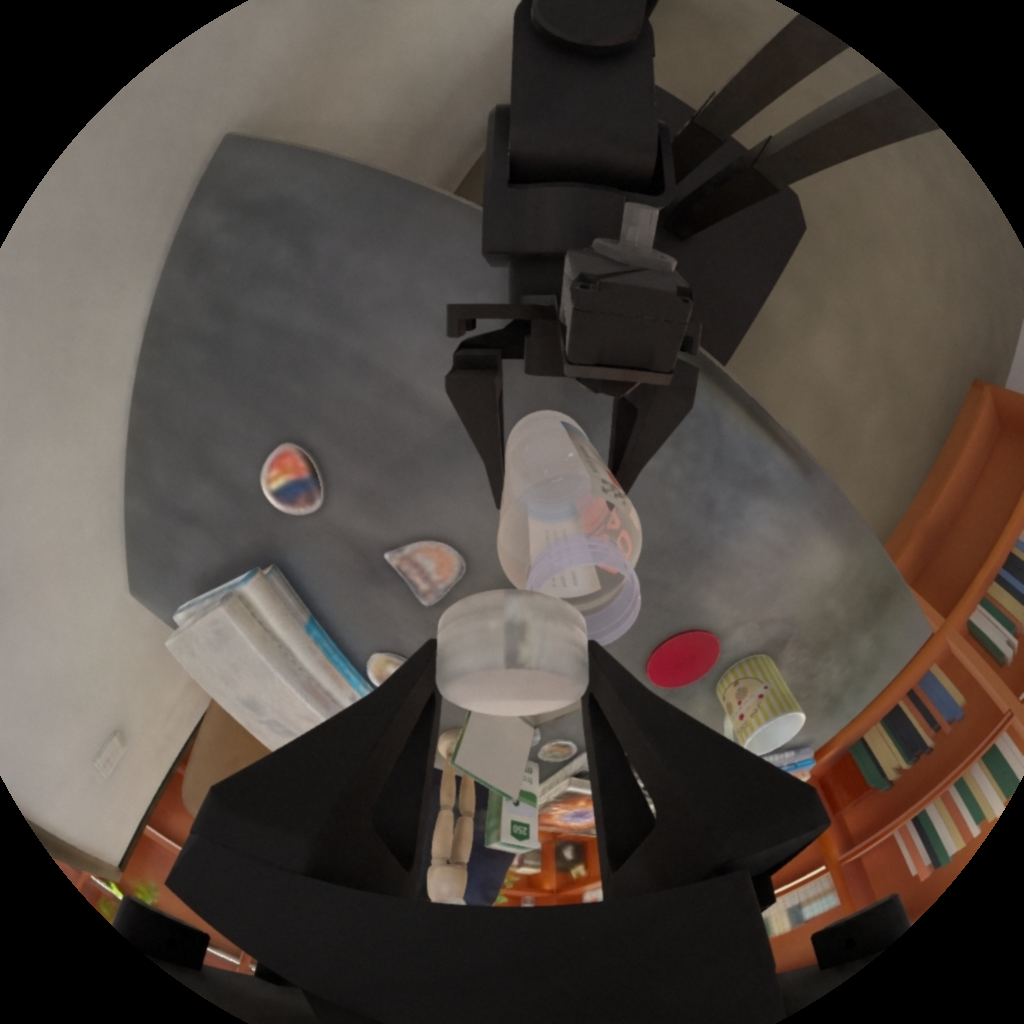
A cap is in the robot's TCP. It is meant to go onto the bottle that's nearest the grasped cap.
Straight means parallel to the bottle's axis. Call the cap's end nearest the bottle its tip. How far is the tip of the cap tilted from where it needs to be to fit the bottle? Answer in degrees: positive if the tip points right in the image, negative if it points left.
+2°
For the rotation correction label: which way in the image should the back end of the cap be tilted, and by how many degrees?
Right, 2°
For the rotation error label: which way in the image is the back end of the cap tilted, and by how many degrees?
Left, 2°
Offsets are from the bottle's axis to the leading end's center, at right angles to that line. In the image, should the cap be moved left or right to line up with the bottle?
Right
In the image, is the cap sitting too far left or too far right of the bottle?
Left
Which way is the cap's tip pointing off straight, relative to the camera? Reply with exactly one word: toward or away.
toward
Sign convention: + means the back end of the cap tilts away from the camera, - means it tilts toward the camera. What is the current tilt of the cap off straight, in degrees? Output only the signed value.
+18
